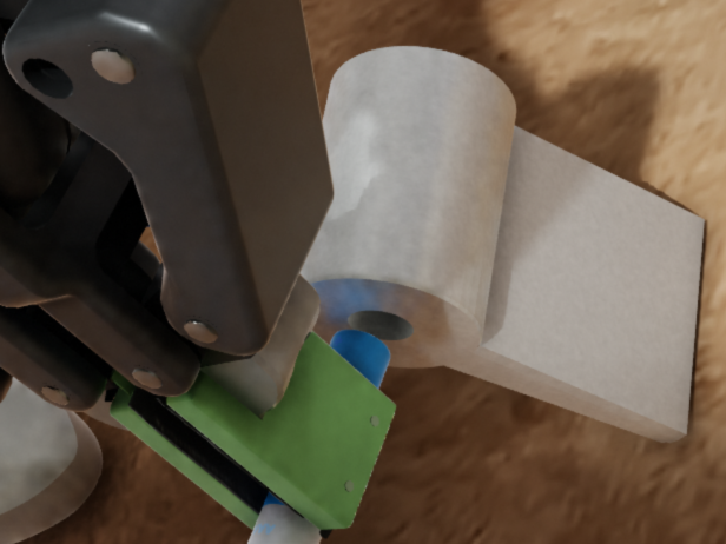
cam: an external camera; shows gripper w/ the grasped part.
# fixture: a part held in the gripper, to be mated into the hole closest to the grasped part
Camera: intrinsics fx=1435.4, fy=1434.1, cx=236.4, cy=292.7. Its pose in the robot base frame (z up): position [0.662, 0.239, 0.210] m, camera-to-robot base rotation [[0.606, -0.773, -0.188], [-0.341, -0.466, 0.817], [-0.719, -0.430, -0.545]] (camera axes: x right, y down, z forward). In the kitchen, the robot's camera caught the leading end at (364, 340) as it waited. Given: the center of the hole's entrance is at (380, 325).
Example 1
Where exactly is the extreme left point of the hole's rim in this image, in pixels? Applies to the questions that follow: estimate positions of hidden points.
(347, 319)
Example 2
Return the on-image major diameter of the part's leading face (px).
60 px
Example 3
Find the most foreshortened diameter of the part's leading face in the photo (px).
29 px
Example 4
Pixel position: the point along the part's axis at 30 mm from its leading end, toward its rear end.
(303, 493)
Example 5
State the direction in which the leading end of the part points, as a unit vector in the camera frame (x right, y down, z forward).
[0.37, -0.80, 0.48]
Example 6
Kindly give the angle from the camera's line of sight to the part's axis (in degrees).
61 deg
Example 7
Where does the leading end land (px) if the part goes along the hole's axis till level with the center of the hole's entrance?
(366, 332)
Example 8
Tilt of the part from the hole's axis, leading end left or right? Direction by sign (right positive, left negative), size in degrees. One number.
+9
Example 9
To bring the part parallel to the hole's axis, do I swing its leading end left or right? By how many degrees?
left, 9 deg
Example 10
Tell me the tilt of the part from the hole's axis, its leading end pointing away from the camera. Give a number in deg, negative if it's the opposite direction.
+5
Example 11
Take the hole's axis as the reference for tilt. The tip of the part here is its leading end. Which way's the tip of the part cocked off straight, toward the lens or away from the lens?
Away
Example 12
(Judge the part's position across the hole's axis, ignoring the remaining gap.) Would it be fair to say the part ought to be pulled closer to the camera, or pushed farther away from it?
pulled
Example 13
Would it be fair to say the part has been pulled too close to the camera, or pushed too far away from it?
pushed
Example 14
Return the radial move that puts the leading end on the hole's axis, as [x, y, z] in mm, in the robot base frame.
[2.9, -3.1, 1.0]
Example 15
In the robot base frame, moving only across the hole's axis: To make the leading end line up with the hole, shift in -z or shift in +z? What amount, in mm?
+z, 1.0 mm
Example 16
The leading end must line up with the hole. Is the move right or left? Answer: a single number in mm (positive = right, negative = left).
+2.2
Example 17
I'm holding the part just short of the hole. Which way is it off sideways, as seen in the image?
Left.
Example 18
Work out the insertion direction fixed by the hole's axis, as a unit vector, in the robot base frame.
[0.73, 0.68, 0.00]
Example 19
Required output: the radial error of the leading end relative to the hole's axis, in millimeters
4.4 mm
